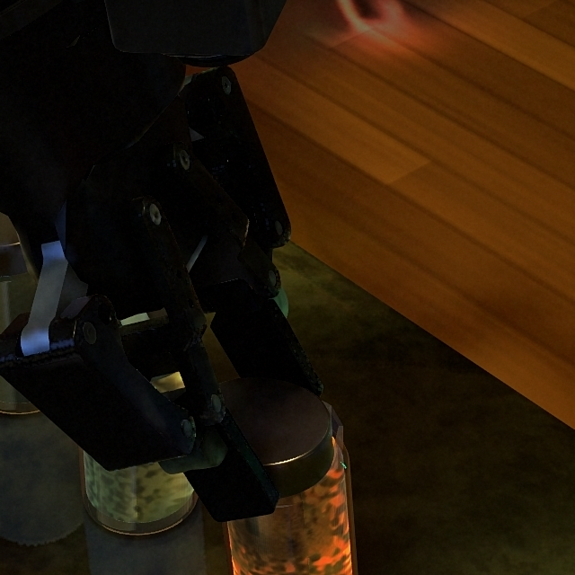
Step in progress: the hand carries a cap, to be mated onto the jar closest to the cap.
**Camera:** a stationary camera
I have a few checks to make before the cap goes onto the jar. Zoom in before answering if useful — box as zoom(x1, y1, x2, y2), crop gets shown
zoom(120, 235, 460, 575)
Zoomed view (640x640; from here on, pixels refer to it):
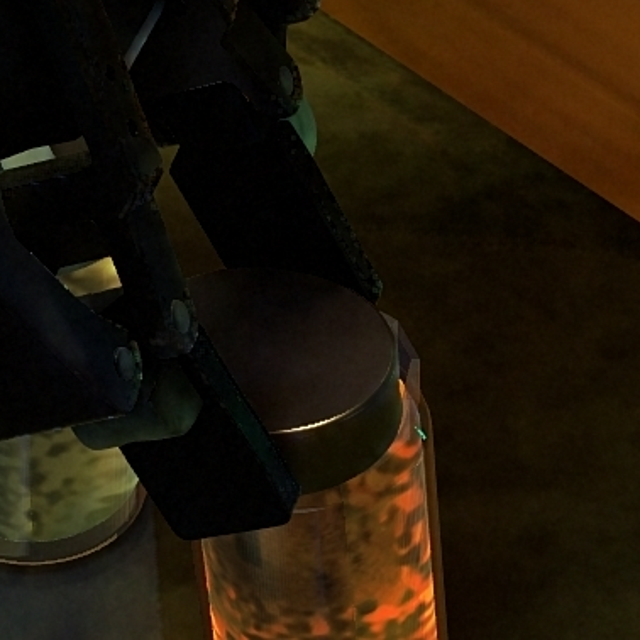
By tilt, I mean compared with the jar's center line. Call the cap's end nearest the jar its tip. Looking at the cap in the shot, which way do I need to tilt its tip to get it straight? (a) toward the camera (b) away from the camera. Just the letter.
b
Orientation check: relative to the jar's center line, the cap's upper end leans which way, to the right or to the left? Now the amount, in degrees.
right, 1 degree
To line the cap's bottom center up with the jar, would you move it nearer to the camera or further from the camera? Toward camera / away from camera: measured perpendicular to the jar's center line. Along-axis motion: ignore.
further
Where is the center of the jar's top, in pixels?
(299, 366)
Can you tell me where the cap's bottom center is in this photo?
(261, 408)
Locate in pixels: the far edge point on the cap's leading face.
(260, 320)
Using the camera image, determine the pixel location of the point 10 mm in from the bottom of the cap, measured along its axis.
(261, 360)
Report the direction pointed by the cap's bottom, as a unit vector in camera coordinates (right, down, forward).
[-0.01, 0.82, 0.57]
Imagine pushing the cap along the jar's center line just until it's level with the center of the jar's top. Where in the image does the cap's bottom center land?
(262, 423)
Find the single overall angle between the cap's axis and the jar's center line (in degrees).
3 degrees
